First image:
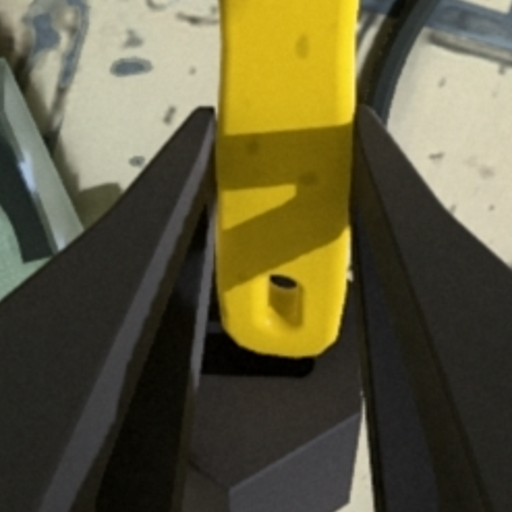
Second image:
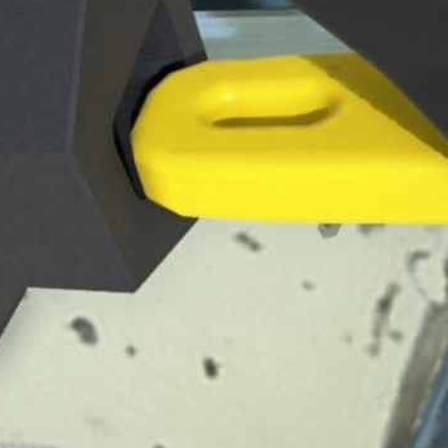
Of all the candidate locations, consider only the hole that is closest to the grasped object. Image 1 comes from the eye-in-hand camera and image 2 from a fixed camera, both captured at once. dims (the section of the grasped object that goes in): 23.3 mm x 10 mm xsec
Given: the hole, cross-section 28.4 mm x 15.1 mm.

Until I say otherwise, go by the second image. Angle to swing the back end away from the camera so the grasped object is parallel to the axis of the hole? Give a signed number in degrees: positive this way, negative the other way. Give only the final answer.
0
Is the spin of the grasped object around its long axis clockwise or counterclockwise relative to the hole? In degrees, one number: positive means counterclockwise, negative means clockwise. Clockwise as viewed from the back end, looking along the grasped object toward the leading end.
-5
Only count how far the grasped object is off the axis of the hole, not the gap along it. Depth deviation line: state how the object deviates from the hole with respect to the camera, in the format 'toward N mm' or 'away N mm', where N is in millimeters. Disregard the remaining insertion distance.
toward 4.6 mm
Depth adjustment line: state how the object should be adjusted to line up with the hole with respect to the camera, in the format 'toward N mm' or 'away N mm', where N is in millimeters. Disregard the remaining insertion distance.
away 4.6 mm
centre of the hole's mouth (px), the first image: (246, 338)
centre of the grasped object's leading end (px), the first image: (281, 335)
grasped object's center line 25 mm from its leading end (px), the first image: (283, 256)
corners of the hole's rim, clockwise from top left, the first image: (183, 301), (317, 306), (315, 378), (169, 374)
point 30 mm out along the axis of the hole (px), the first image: (244, 243)
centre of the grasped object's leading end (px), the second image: (144, 135)
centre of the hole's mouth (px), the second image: (152, 97)
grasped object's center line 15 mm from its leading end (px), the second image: (253, 134)
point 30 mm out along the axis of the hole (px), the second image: (375, 88)
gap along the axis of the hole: 0.4 mm
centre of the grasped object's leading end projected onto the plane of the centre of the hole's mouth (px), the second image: (141, 135)
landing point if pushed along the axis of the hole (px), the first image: (281, 336)
